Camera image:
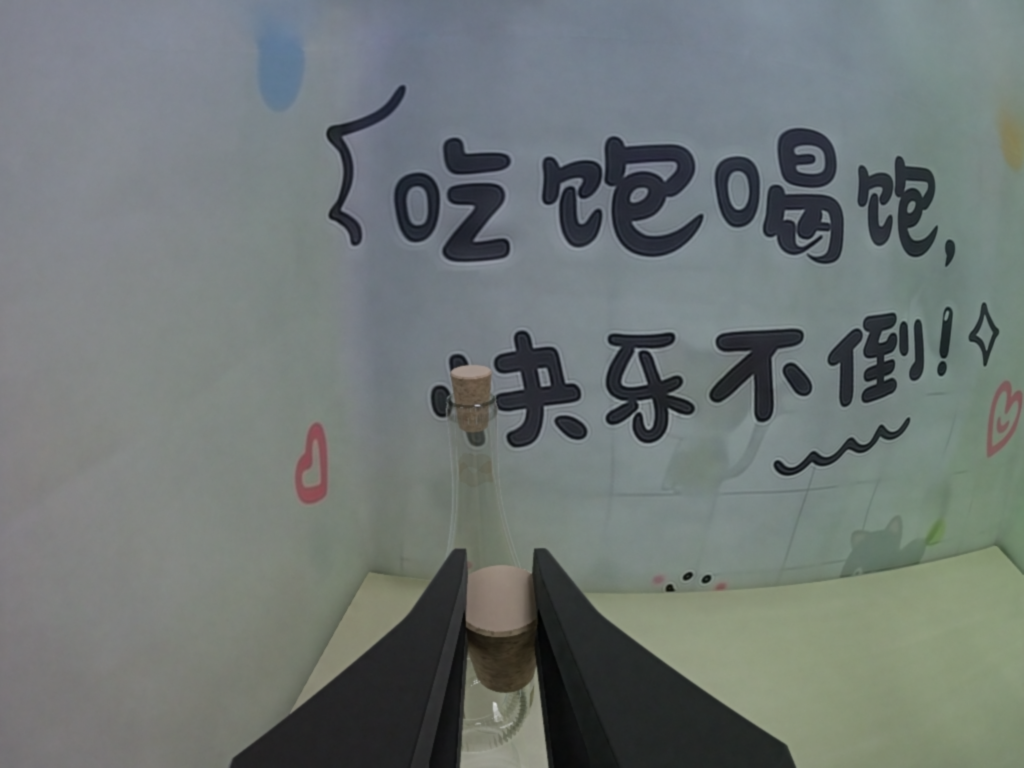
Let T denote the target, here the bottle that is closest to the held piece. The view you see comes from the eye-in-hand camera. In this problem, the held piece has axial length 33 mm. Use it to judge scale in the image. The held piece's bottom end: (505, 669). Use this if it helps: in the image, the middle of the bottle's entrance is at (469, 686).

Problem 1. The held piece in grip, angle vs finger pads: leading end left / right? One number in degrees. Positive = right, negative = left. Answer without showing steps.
3
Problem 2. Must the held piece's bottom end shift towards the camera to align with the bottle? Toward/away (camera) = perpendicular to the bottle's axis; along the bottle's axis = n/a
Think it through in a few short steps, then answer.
Leading end at (505, 669), bottle at (469, 686)
Gap along the axis ≈ 1.4 mm
Pushed straight in, it lands at (505, 672)
Its miss has a component of 10.8 px away from the camera
Scale that way ≈ 2.78 px/mm
Offset = 10.8 / 2.78 = 3.9 mm
Final answer: yes
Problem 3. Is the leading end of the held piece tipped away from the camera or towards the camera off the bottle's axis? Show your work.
Leading end at (505, 669)
30 mm back along its center line: (501, 605)
If it were straight, that would be at (502, 600)
The difference has a component of 4.7 px towards the camera
At about 2.95 px/mm, that's 4.7 / 2.95 = 1.6 mm
Its back end leans asin(1.6 / 30) = 3° that way, so its leading end points away from the camera
Final answer: away
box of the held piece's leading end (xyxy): [475, 646, 535, 694]
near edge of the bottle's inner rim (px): (471, 718)
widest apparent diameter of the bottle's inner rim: 80 px
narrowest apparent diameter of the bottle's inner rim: 62 px
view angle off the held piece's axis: 32°
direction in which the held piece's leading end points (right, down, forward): [0.02, 0.92, 0.38]
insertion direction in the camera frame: [0.02, 0.94, 0.33]
